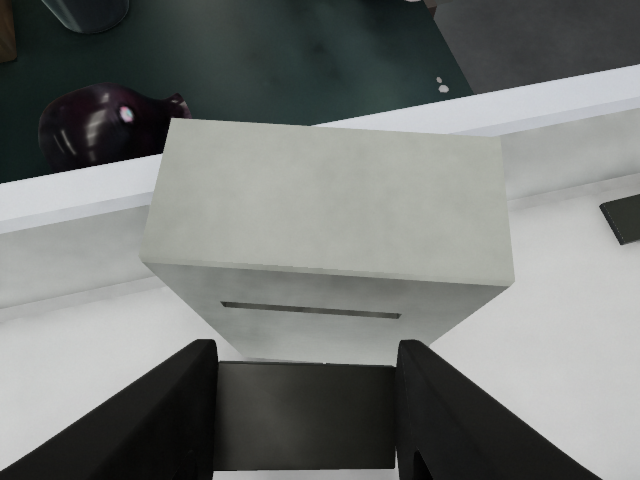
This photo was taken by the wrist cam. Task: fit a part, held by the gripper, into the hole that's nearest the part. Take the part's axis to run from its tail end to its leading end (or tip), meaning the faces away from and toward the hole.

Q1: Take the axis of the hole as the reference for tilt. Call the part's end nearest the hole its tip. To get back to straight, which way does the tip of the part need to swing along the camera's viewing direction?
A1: Away from the camera
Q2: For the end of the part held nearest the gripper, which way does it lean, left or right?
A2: right
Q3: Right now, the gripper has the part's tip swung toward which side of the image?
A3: Left
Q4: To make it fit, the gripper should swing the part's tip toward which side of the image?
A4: Right
